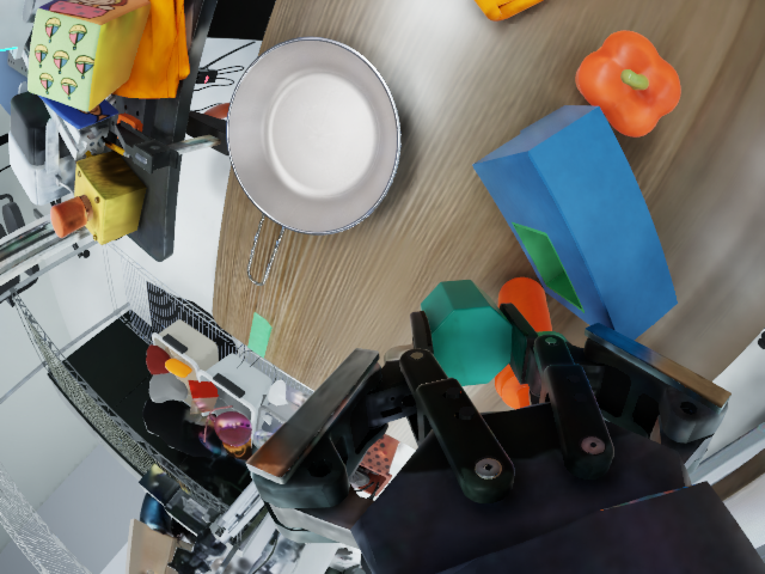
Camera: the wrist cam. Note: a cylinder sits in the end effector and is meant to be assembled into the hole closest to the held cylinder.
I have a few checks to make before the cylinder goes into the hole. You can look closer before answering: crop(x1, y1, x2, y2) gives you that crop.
crop(390, 140, 640, 390)
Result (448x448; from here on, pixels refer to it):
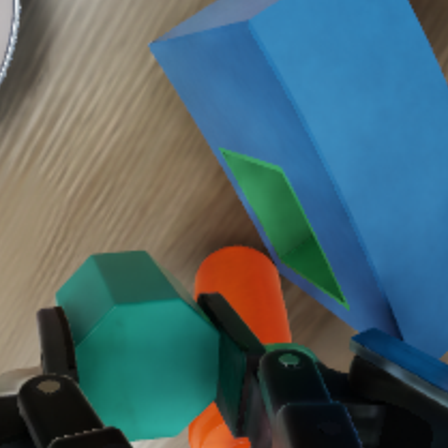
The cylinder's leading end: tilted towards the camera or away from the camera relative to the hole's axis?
Towards
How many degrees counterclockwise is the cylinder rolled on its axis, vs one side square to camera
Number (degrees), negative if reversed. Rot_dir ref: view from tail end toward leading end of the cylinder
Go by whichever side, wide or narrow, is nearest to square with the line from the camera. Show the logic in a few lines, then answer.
Across its leading end, its midline runs from [157, 267] to [204, 310]
Square to the camera, that would run from [156, 264] to [206, 314]
So it's rolled about 25° clockwise
So: -25
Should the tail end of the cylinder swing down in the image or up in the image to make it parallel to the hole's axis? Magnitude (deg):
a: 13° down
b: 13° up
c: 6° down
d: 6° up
b
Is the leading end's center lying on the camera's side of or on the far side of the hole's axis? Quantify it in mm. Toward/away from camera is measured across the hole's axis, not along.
Hard to tell from this view: somewhere between 8.0 mm to the camera's side and 2.0 mm to the far side. I'd look again from closer, or from another side.
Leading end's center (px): [181, 289]
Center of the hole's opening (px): [281, 222]
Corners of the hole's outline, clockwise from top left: [222, 152], [281, 172], [345, 304], [281, 259]
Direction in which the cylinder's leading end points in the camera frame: [0.64, -0.73, -0.24]
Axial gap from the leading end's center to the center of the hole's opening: 32.8 mm
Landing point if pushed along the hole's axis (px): [283, 220]
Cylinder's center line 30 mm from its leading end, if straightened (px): [85, 351]
